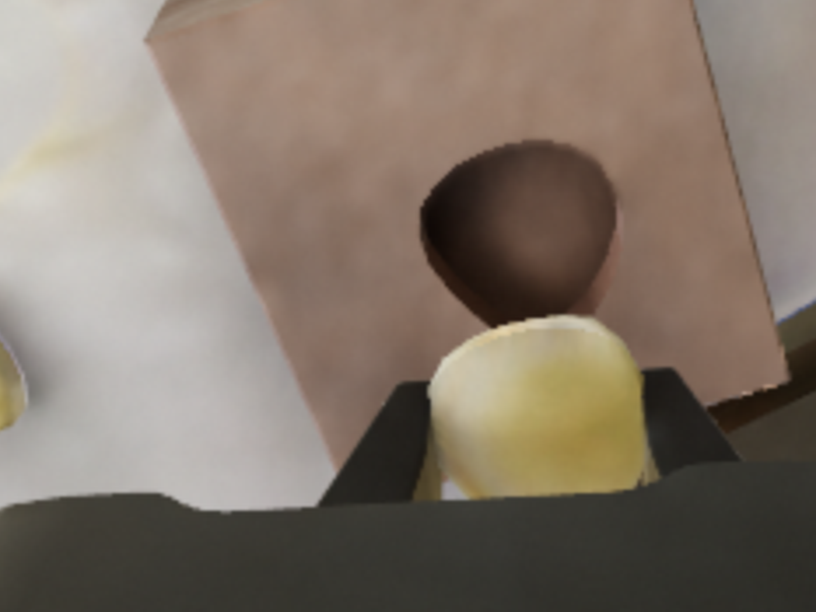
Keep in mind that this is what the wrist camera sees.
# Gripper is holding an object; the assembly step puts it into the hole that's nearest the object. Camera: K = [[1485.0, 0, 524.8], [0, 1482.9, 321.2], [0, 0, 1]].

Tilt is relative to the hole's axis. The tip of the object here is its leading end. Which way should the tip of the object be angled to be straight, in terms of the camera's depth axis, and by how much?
Away from the camera, 3°
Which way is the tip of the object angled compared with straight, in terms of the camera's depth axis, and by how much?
Toward the camera, 3°
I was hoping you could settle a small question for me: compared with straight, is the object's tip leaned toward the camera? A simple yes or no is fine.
Yes
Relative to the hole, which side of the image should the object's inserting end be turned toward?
Left
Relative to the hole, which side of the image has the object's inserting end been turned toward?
Right
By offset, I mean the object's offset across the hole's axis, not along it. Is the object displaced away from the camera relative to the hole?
Yes
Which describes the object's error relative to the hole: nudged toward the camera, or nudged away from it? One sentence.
It's nudged away from the camera.
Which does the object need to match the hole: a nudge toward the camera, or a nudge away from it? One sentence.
It needs a nudge toward the camera.
